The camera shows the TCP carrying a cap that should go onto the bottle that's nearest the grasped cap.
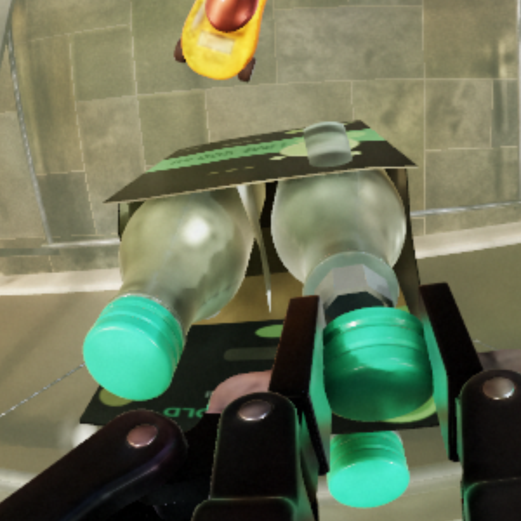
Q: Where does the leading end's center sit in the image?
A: (372, 340)
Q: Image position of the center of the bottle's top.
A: (356, 321)
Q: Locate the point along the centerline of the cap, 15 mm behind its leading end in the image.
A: (379, 395)
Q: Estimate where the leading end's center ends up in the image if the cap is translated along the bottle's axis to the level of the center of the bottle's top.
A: (369, 327)
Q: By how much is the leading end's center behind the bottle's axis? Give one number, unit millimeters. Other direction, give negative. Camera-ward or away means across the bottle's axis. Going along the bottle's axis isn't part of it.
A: 2
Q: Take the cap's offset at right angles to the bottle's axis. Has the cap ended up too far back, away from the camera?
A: Yes
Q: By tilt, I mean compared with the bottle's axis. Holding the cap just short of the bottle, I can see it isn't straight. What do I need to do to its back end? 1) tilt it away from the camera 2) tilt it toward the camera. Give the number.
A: 2
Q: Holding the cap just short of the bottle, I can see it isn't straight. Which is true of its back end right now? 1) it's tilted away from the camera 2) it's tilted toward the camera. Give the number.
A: 1
